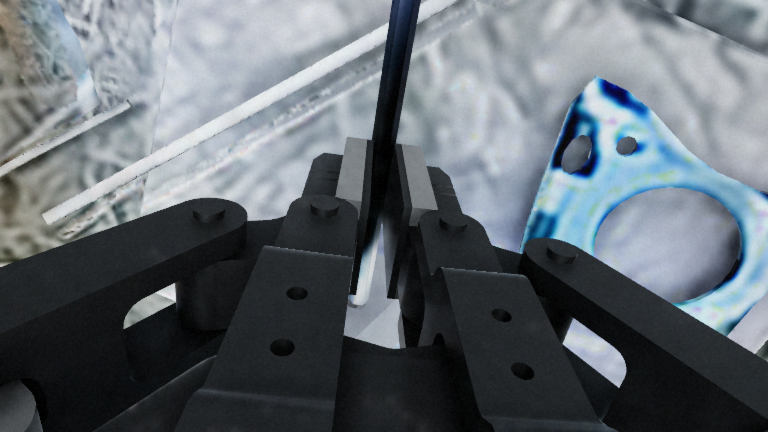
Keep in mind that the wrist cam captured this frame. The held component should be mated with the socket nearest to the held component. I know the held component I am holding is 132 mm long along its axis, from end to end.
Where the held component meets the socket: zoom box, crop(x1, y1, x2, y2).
crop(290, 220, 450, 380)
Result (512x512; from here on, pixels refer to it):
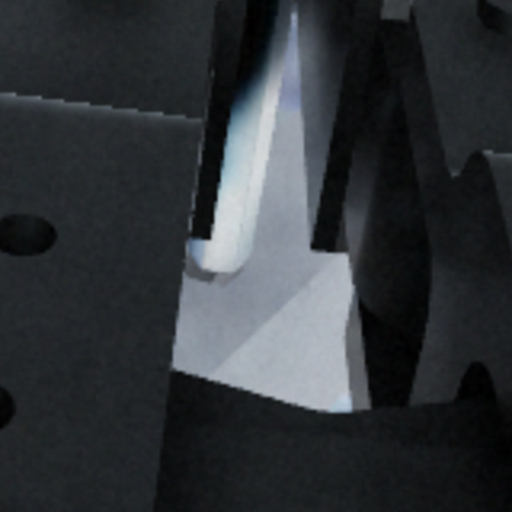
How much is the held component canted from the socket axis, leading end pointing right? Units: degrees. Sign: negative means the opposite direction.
9
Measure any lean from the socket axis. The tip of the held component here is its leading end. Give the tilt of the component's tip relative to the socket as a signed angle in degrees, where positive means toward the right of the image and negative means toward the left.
+9°
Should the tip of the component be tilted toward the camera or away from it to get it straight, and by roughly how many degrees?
Toward the camera, 5°
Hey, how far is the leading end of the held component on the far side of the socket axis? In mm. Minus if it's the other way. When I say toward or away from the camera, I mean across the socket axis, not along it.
-5.2
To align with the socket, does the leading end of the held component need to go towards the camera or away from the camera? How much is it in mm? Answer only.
5.2 mm away
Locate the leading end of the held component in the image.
(218, 252)
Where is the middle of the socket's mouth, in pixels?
(207, 260)
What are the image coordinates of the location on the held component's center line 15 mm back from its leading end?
(238, 129)
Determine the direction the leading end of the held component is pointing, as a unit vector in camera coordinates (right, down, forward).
[-0.15, 0.83, 0.55]
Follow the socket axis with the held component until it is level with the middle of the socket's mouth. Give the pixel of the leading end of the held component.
(202, 295)
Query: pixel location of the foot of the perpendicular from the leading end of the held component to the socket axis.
(223, 218)
